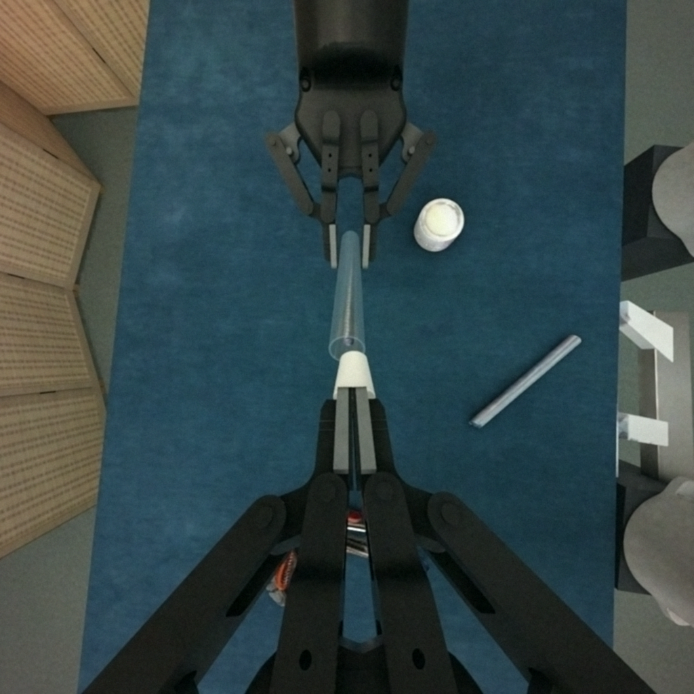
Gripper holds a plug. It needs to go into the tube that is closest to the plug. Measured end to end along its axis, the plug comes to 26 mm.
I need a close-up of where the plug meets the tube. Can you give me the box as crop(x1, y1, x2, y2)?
crop(310, 300, 410, 400)
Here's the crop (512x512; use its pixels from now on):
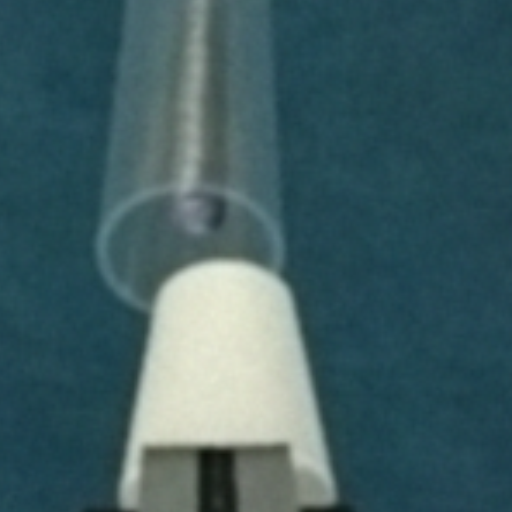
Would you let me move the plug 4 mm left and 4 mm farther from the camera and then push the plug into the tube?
Not yet. That move goes the wrong way. Swing the plug's back end 4.2° closer to the camera, pivoting on its leading end. Move the plug 4 mm left and 4 mm closer to the camera. Then push it straight in.
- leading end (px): [224, 303]
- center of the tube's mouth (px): [190, 257]
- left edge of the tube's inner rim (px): [106, 256]
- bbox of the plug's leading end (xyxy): [156, 256, 292, 346]
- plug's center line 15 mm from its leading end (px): [225, 413]
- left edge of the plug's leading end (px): [156, 303]
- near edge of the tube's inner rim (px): [189, 192]
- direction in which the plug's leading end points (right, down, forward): [0.01, -0.72, 0.69]
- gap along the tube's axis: 3 mm
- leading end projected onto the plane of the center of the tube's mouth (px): [223, 284]
